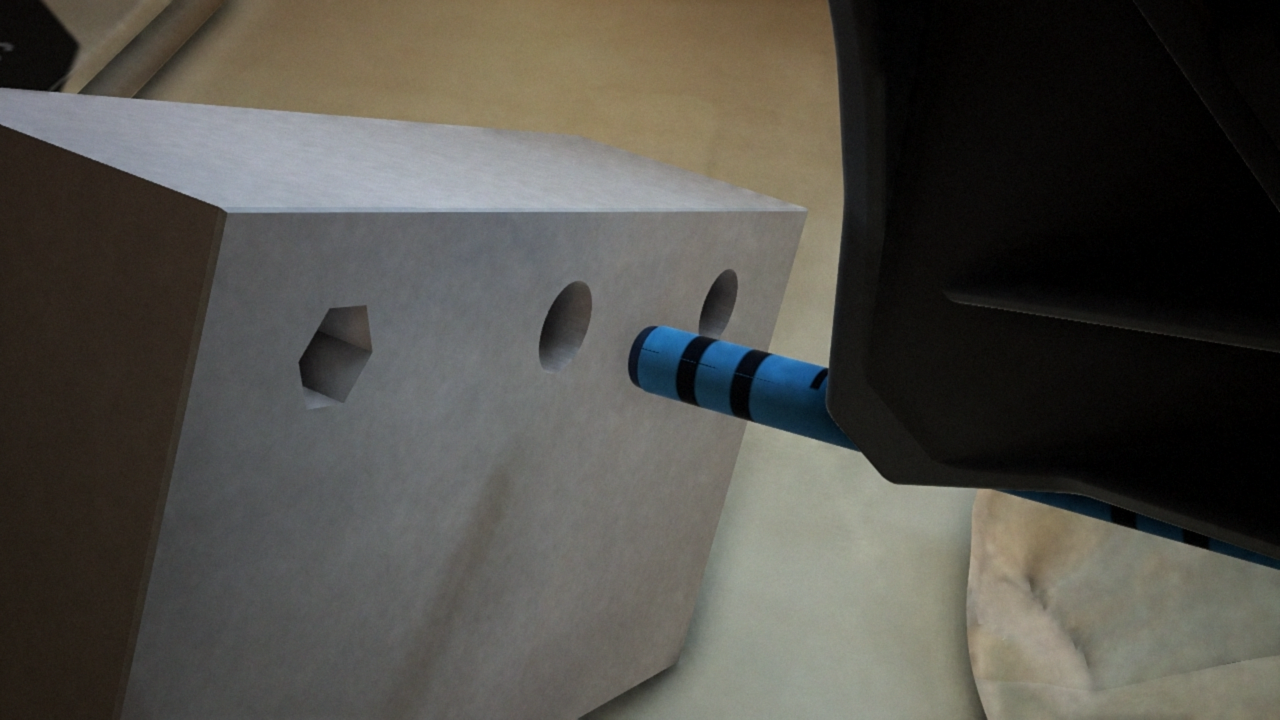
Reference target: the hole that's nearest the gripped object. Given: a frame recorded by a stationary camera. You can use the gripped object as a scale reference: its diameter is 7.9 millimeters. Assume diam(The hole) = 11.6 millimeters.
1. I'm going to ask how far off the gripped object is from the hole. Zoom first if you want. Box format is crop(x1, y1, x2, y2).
crop(430, 160, 800, 530)
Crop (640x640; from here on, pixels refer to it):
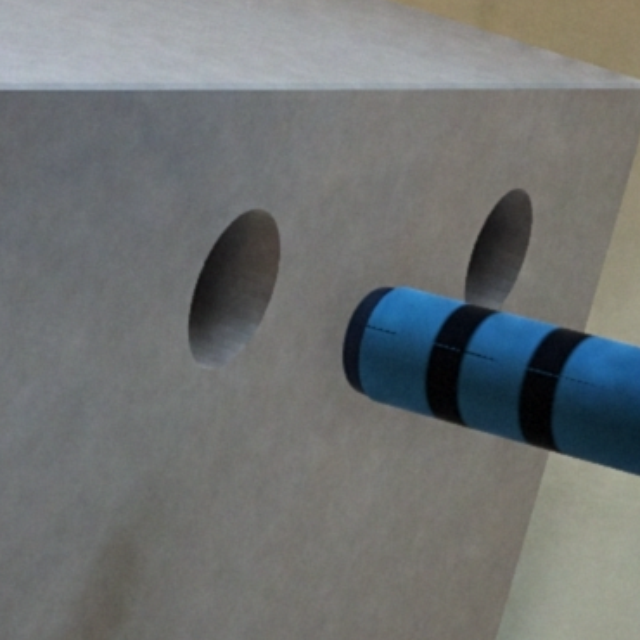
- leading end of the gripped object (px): (369, 338)
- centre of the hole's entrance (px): (235, 289)
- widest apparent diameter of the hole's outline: 168 px
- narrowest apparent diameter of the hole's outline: 75 px
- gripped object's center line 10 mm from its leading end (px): (497, 373)
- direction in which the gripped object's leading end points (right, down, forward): [-0.83, -0.22, 0.51]
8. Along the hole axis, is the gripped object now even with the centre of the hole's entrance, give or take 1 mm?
no
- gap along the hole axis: 11 mm
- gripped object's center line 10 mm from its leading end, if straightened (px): (500, 387)
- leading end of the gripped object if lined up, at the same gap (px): (370, 340)
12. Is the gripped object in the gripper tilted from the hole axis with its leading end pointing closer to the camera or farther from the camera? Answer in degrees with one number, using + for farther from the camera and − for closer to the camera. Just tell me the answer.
7
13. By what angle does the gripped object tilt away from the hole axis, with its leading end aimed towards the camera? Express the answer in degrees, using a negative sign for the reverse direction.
-7
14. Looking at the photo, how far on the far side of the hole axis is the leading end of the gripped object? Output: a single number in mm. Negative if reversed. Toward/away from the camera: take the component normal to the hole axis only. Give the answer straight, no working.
0
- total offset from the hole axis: 0 mm
